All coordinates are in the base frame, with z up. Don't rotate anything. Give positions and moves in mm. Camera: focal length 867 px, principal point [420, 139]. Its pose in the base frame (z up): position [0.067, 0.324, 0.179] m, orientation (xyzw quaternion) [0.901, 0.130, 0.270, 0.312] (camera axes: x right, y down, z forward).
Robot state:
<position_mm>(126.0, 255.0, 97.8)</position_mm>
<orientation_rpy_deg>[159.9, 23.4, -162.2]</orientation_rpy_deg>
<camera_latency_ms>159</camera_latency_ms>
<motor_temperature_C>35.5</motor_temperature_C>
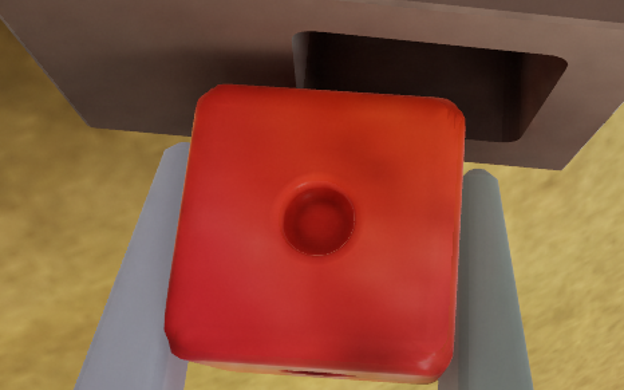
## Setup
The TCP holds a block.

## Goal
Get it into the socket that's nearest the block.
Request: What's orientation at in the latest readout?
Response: [159.9, 23.4, -162.2]

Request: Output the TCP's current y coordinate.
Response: 255.0
